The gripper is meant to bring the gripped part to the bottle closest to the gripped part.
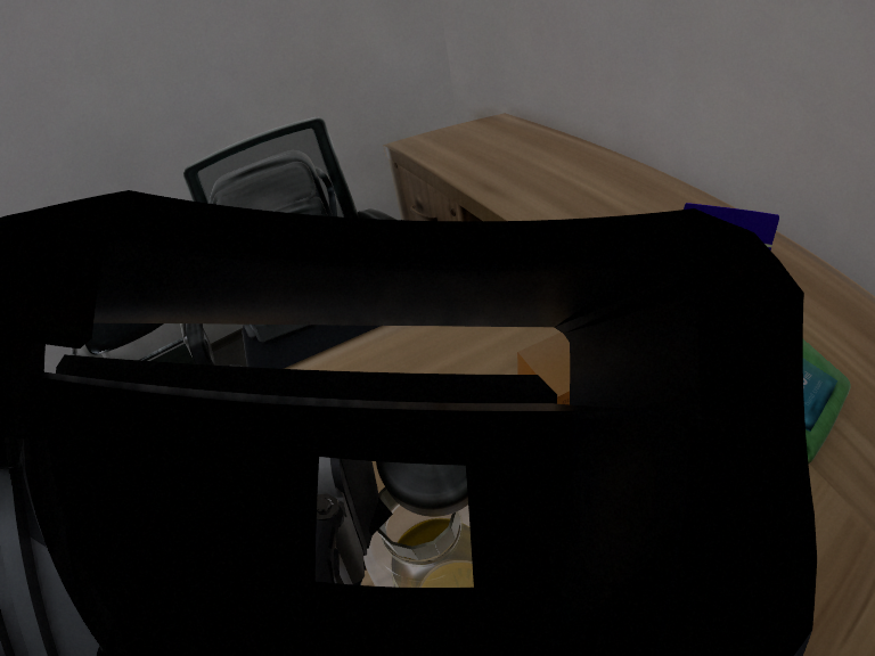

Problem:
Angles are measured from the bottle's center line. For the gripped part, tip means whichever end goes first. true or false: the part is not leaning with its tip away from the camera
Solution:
false

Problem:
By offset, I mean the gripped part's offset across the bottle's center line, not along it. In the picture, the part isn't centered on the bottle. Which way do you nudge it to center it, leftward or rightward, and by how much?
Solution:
Leftward, 14.1 mm

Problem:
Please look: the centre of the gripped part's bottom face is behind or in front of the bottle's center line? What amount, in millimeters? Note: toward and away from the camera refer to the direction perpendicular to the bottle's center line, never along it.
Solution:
behind, 6.8 mm

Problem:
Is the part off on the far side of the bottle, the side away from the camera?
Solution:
Yes
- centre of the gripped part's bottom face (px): (434, 465)
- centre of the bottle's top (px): (413, 509)
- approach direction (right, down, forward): [0.14, 0.73, 0.67]
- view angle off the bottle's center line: 26 degrees
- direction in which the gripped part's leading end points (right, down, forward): [0.05, 0.57, 0.82]
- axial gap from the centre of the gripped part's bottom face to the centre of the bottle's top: 17.1 mm
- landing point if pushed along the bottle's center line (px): (440, 484)
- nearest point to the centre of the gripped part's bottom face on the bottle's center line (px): (405, 492)
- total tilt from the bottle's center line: 13 degrees
